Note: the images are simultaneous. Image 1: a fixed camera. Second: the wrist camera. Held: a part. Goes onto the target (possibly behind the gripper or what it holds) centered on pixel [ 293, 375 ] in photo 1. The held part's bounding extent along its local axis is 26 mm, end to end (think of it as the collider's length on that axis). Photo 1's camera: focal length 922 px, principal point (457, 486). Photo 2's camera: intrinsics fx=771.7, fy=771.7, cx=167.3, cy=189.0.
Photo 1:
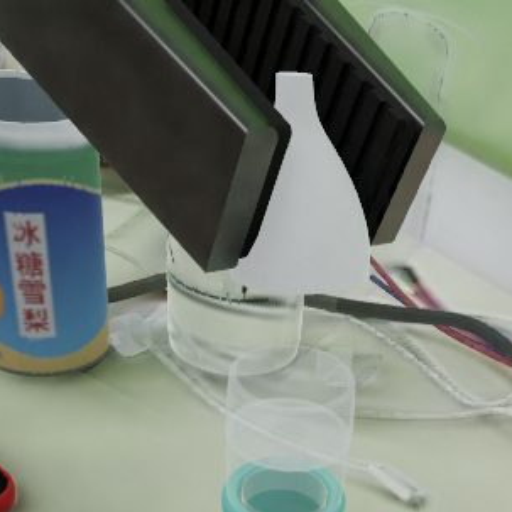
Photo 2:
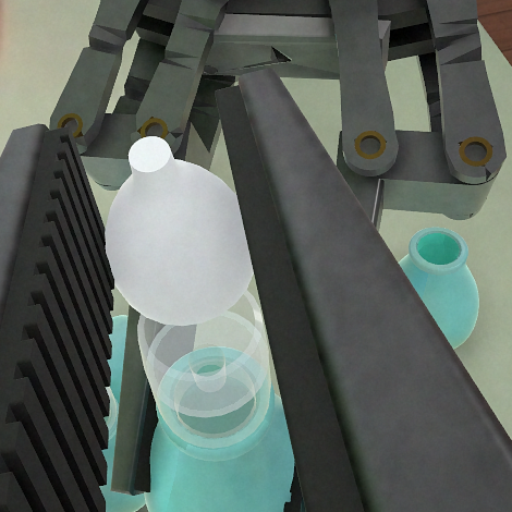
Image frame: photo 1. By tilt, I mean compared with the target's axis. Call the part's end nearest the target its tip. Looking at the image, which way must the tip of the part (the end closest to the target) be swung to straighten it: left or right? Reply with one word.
left

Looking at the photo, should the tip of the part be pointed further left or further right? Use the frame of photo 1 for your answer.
It should be pointed further left.

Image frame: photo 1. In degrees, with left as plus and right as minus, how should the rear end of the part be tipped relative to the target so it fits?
-6°

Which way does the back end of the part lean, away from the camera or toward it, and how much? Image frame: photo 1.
Away from the camera, 10 degrees.

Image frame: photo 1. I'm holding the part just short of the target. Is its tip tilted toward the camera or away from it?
Toward the camera.

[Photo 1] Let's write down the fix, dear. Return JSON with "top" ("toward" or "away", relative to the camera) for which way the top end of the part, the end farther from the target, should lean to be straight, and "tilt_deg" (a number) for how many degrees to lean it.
{"top": "toward", "tilt_deg": 10}
